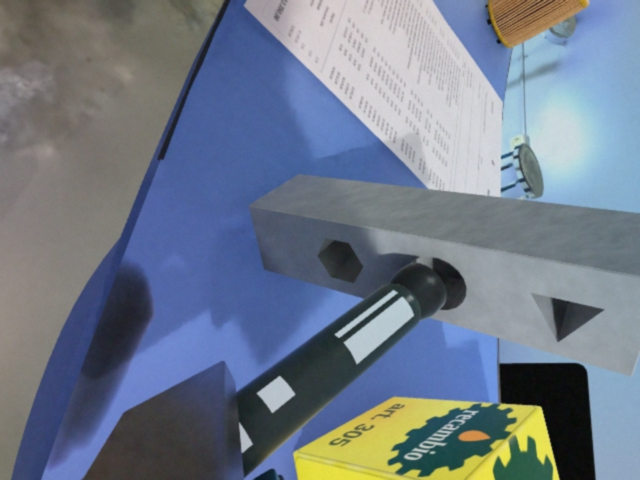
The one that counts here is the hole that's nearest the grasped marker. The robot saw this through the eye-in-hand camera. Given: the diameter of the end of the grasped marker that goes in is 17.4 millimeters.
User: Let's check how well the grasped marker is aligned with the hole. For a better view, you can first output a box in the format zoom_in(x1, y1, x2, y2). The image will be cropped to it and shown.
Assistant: zoom_in(260, 220, 520, 480)
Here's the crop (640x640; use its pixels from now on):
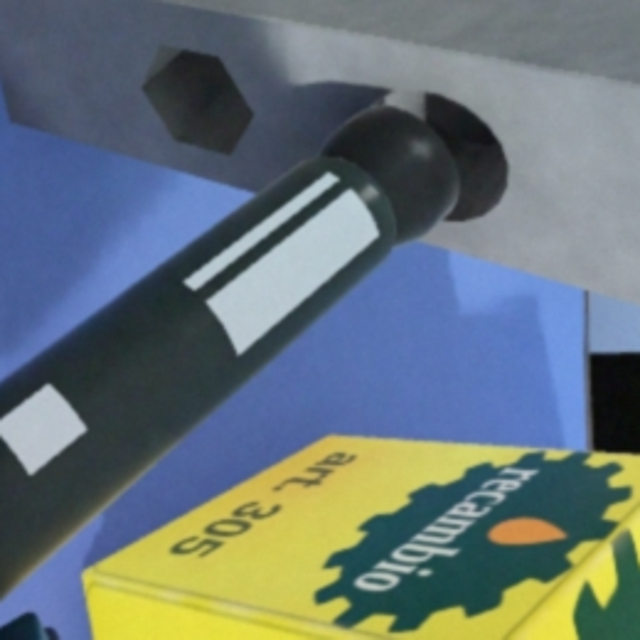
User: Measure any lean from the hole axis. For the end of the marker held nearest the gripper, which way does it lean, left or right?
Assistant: left
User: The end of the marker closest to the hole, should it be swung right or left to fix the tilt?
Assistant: It should be swung left.
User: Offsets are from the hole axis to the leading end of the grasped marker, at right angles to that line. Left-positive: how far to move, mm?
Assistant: -2 mm
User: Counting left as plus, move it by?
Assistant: -2 mm
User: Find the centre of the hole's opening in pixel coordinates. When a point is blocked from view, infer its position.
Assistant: (430, 157)
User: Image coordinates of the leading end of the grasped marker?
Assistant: (409, 158)
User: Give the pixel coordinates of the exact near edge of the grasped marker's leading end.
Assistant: (433, 120)
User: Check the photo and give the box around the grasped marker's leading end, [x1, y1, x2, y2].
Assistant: [359, 103, 462, 211]
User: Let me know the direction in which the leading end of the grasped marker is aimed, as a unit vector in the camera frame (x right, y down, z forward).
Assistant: [0.71, -0.39, 0.58]
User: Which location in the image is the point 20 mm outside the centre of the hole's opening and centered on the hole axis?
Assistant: (370, 245)
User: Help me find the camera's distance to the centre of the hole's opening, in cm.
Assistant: 14.5 cm
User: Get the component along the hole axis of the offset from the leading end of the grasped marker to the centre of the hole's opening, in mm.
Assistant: 4 mm
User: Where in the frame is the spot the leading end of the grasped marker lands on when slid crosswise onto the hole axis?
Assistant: (420, 172)
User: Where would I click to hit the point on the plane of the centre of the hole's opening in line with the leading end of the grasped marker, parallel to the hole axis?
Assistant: (418, 143)
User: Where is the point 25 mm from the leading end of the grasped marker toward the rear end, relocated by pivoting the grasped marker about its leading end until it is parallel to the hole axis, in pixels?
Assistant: (328, 273)
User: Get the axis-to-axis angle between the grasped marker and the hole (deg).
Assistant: 12 degrees
